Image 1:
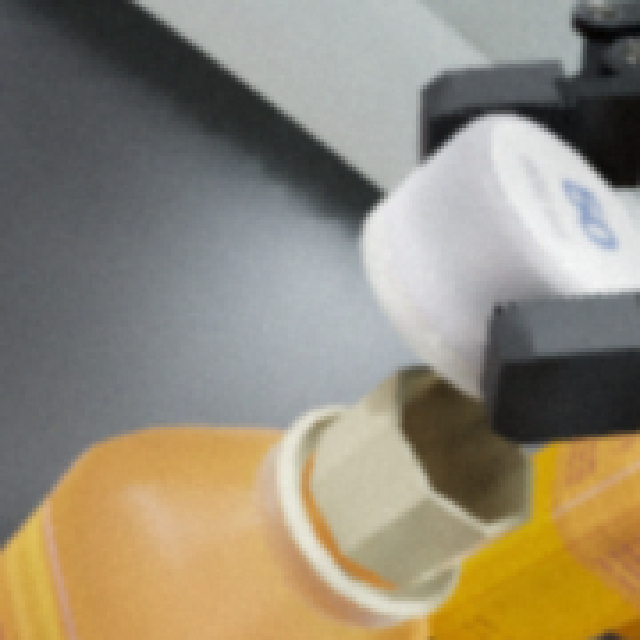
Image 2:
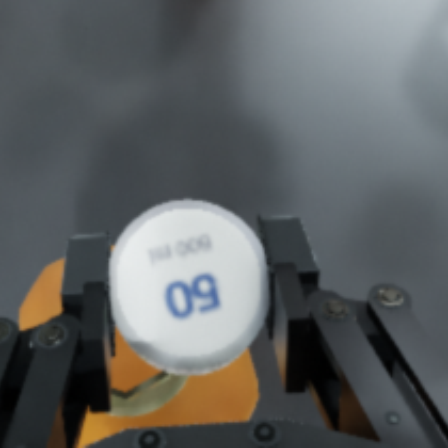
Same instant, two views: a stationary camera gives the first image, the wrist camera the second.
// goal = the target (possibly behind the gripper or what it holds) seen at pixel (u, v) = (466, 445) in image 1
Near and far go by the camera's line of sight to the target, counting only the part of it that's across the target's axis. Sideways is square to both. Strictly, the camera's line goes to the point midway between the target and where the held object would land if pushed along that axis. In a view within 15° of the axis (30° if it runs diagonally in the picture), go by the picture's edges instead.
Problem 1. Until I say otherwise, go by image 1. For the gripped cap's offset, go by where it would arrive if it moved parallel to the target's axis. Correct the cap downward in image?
Yes
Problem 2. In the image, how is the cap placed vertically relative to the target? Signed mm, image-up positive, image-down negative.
+15.8 mm
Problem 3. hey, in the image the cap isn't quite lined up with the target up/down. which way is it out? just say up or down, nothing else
up
